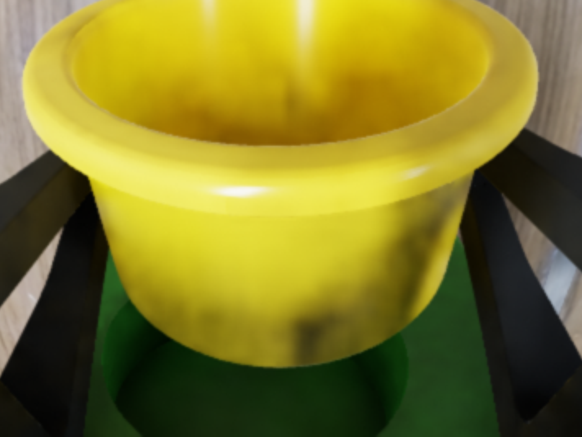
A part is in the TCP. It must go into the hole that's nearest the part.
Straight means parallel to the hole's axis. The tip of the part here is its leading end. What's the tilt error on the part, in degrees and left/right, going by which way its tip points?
4° right
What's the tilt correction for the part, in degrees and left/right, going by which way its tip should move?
4° left
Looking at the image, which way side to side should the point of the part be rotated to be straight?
Left
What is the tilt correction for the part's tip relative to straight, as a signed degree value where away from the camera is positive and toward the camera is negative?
-5°
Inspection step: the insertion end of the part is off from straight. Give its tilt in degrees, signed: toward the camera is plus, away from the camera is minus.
-5°
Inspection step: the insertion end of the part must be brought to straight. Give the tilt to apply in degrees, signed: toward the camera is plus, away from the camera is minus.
5°
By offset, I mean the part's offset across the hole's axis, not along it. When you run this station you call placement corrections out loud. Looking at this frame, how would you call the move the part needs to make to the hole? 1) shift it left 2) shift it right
1
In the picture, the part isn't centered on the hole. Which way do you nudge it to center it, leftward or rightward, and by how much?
Leftward, 3.2 mm
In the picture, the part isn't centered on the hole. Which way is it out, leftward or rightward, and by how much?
Rightward, 3.2 mm
